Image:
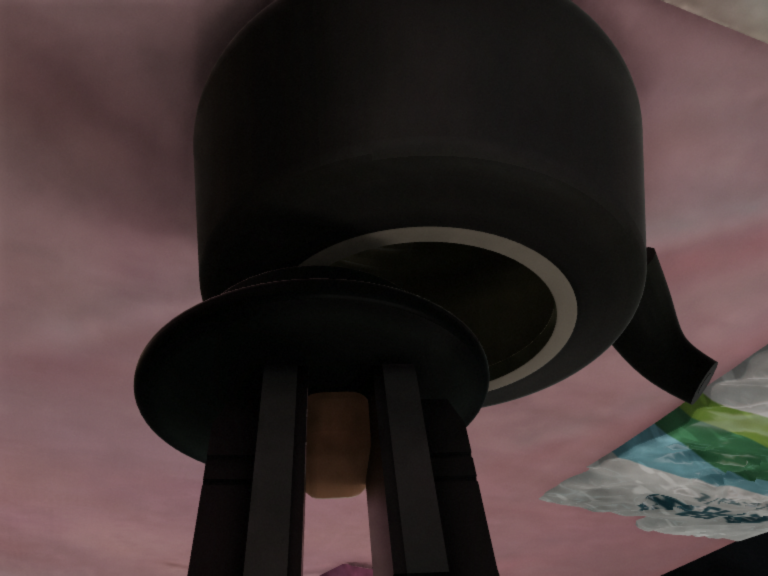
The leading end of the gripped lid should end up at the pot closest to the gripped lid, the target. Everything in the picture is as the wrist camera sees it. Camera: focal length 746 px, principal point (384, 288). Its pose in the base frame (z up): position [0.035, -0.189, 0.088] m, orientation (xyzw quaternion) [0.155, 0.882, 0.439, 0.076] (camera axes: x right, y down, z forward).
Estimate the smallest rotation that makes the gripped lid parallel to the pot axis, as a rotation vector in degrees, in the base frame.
[-1, 5, 0]
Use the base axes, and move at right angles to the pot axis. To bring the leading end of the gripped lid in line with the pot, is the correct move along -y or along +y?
+y
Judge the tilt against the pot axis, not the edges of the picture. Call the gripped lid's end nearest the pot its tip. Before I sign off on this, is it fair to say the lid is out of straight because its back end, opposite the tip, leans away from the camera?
No
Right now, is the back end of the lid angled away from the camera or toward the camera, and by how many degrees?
Toward the camera, 3 degrees
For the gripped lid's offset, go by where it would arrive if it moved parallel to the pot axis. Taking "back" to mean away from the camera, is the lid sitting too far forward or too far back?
too far forward
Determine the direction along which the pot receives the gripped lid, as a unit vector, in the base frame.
[0.00, 0.00, -1.00]
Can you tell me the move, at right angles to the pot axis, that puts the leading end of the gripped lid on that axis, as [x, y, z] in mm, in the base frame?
[-17.6, 9.9, 0.0]
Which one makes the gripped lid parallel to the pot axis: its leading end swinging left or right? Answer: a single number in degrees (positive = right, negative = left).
4
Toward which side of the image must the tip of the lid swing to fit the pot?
Right
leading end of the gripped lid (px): (314, 340)
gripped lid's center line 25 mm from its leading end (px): (317, 466)
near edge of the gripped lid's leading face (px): (307, 264)
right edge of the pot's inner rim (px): (555, 330)
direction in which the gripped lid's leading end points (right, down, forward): [-0.07, -0.77, 0.64]
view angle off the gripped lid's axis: 54 deg
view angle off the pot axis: 56 deg
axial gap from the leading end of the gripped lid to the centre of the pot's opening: 4.8 mm
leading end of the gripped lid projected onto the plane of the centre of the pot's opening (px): (316, 319)
